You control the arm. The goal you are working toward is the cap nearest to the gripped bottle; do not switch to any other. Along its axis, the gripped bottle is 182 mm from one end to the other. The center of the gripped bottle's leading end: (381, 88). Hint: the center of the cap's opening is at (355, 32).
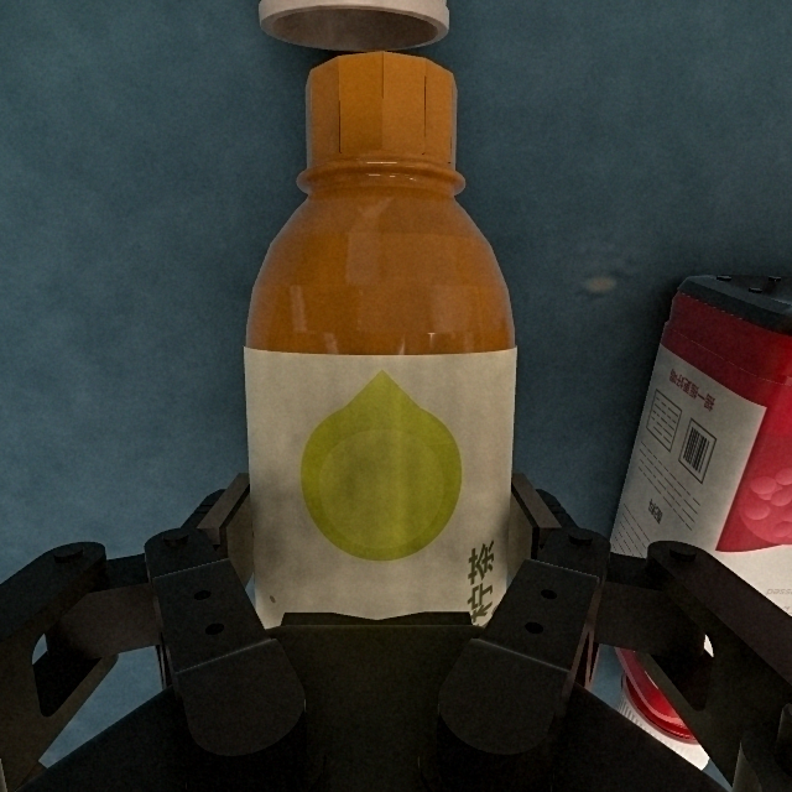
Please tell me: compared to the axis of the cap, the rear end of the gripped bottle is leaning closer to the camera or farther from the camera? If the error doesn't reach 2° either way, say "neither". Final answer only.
closer
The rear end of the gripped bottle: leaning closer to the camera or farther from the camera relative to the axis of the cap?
closer
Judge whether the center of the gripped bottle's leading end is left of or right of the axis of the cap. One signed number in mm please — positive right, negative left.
6
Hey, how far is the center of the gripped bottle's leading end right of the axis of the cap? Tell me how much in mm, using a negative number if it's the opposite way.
6
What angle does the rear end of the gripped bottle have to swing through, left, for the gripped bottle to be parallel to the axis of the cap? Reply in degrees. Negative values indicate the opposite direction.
0
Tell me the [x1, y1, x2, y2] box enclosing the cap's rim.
[270, 8, 436, 49]
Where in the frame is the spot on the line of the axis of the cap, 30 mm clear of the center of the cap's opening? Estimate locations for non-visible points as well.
(358, 178)
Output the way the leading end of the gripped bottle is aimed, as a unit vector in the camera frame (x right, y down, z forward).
[0.00, -0.99, -0.17]
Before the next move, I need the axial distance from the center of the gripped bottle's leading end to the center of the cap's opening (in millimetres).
11
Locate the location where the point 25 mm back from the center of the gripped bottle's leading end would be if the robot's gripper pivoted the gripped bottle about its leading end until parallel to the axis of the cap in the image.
(381, 202)
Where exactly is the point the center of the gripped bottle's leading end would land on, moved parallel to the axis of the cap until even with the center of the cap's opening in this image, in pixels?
(381, 34)
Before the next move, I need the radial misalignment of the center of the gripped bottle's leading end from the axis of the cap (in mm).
6
